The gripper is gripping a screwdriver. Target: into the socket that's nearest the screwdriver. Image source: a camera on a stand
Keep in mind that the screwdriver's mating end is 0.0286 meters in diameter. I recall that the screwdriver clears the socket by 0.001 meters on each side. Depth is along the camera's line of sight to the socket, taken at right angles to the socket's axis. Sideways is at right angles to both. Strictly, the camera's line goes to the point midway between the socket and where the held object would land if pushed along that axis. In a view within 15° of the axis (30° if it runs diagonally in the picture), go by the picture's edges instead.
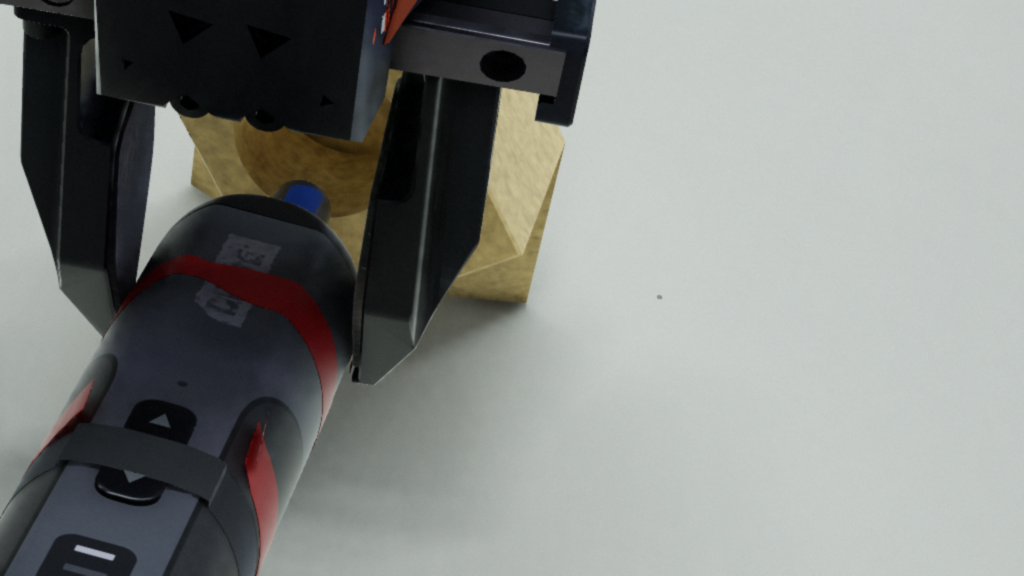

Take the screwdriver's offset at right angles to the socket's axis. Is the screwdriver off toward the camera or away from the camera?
away from the camera

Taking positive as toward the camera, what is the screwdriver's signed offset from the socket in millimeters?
-1 mm

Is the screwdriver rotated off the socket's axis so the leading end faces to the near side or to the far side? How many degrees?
0 degrees

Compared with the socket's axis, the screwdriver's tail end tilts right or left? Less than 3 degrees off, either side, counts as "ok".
ok

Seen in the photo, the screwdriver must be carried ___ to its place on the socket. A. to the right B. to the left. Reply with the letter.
B

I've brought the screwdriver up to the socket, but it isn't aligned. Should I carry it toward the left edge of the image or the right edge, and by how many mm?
The left edge, 3 mm
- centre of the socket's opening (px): (318, 138)
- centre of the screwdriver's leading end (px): (301, 207)
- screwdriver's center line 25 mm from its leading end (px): (267, 273)
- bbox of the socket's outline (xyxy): [233, 58, 404, 217]
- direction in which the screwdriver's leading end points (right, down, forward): [0.15, -0.45, 0.88]
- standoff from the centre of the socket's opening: 22 mm
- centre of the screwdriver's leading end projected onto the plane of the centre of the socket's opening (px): (331, 153)
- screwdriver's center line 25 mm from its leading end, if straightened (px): (265, 273)
